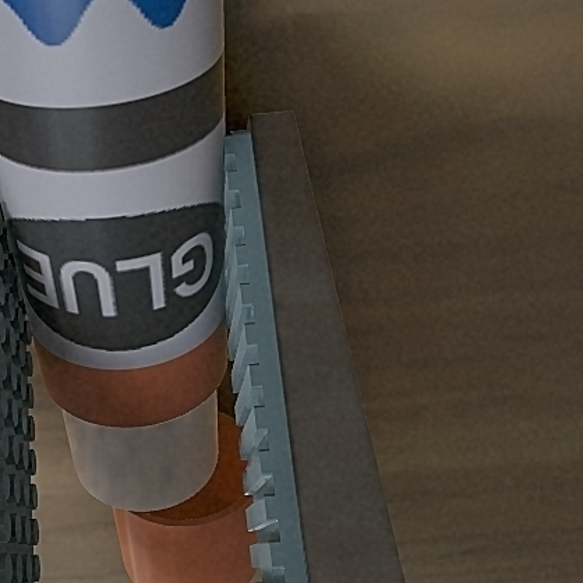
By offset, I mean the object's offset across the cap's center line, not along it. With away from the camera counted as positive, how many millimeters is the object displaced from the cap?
-2.3 mm
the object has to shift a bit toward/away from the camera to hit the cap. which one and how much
away, 2.3 mm
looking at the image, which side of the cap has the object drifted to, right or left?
left
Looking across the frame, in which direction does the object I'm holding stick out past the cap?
To the left.
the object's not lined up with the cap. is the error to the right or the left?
to the left
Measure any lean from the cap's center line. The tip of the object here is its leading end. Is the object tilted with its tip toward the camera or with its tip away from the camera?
It's tilted 2° with its tip away from the camera.
